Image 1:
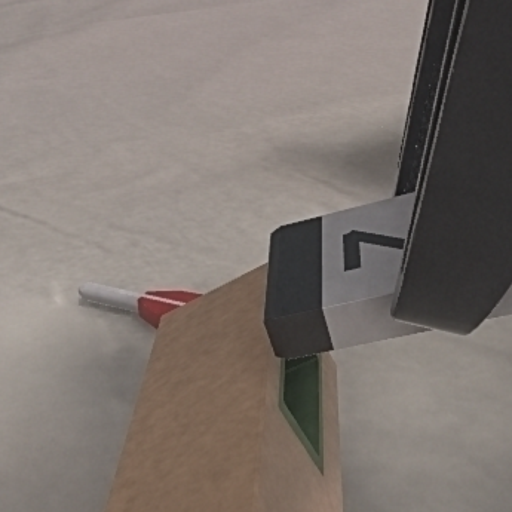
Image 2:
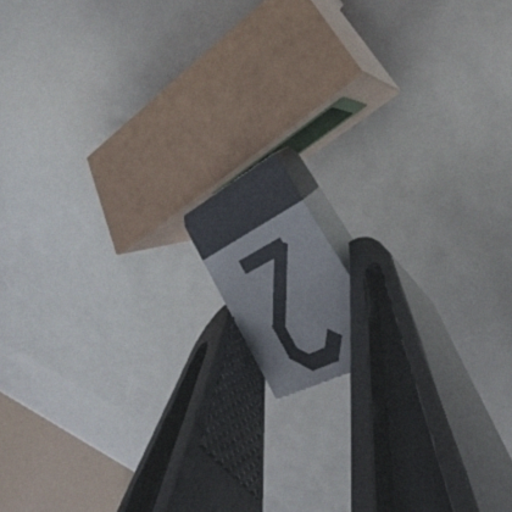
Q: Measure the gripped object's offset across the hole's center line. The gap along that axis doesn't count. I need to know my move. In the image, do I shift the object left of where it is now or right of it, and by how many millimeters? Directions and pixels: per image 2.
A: Right of it, 13.3 mm
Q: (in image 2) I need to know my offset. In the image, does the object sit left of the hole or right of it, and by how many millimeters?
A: Left of it, 13.3 mm
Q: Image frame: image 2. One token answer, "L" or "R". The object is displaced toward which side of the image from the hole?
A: L
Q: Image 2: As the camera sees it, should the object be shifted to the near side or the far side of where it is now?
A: the far side
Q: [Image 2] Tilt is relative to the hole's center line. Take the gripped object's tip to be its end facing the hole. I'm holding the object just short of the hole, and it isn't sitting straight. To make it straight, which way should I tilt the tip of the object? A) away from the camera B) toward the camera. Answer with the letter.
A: A
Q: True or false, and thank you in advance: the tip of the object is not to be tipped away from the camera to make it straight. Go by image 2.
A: False
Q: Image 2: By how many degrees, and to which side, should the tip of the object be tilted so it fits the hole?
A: 4° to the right
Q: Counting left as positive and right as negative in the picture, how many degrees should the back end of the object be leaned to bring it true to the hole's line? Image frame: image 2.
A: 4°
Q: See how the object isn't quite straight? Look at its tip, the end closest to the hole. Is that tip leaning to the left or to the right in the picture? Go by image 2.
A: Left
